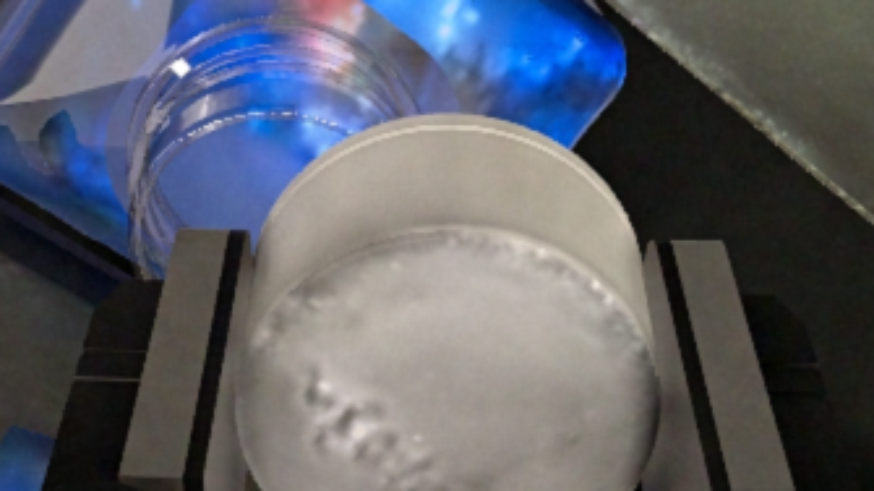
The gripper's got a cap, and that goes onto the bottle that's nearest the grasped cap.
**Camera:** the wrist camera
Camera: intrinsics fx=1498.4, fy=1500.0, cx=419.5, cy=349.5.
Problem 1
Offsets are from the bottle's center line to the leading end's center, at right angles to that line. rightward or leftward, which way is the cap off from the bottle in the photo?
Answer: rightward
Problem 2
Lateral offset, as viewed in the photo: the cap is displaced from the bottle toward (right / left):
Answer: Right
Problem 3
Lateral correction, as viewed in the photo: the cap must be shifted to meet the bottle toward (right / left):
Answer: Left
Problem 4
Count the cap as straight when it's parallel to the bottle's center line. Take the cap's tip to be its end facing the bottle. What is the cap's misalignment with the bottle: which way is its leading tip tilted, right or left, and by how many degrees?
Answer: Right, 6 degrees
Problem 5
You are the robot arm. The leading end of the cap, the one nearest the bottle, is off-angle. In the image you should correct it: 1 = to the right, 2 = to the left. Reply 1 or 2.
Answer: 2
